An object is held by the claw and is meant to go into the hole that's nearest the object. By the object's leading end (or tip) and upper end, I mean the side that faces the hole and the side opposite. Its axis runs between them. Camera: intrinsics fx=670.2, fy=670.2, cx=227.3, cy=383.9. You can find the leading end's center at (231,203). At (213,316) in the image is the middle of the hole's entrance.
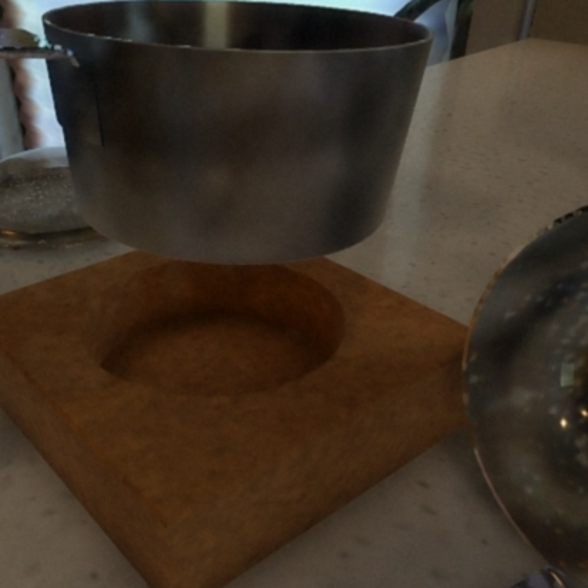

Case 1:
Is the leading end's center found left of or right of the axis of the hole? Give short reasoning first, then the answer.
Leading end at (231,203), hole at (213,316)
Gap along the axis ≈ 32.1 mm
Pushed straight in, it lands at (233,359)
Its miss has a component of 18.9 px right
Scale that way ≈ 4.82 px/mm
Offset = 18.9 / 4.82 = 3.9 mm
Answer: right
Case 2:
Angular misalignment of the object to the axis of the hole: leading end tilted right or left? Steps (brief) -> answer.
Leading end at (231,203)
20 mm back along its center line: (235,75)
If it were straight, that would be at (229,76)
The difference has a component of 6.5 px right
At about 6.61 px/mm, that's 6.5 / 6.61 = 1.0 mm
Its upper end leans asin(1.0 / 20) = 3° that way, so its leading end points left
Answer: left
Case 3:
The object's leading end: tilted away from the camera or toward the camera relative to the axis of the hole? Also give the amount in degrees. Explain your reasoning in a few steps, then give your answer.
If it were straight, the object would be seen about 68° from end-on
It's seen about 70° from end-on
Its upper end leans 70 - 68 = 2° away from the camera, so its leading end points toward the camera
Answer: 2 degrees toward
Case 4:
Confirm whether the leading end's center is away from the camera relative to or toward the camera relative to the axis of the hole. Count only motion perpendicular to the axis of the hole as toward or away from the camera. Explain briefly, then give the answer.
Leading end at (231,203), hole at (213,316)
Gap along the axis ≈ 32.1 mm
Pushed straight in, it lands at (233,359)
Its miss has a component of 43.8 px toward the camera
Scale that way ≈ 2.62 px/mm
Offset = 43.8 / 2.62 = 16.7 mm
Answer: toward
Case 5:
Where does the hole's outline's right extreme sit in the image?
(344,313)
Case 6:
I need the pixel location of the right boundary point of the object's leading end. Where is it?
(381,207)
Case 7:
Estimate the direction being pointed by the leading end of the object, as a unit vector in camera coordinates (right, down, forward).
[-0.03, 0.82, 0.57]
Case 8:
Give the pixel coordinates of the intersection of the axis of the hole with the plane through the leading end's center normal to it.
(208,170)
